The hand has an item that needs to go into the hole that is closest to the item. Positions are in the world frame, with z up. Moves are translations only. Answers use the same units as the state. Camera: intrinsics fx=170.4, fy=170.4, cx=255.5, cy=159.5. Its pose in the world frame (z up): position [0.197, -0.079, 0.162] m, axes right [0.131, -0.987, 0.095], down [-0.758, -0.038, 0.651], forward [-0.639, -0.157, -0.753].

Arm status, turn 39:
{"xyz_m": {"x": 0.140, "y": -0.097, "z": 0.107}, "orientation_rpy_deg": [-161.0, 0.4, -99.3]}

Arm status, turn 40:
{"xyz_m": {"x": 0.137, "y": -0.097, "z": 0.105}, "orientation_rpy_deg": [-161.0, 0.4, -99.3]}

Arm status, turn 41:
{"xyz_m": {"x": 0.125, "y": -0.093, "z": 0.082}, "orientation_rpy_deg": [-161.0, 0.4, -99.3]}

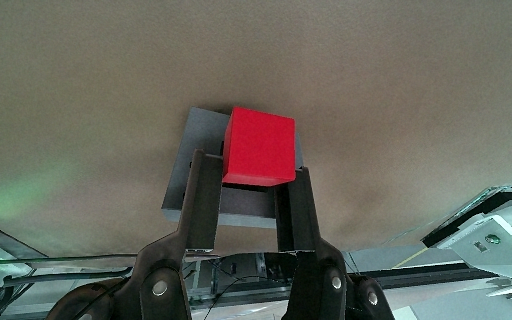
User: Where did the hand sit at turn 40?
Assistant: {"x": 0.137, "y": -0.097, "z": 0.105}
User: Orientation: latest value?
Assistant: [-161.0, 0.4, -99.3]
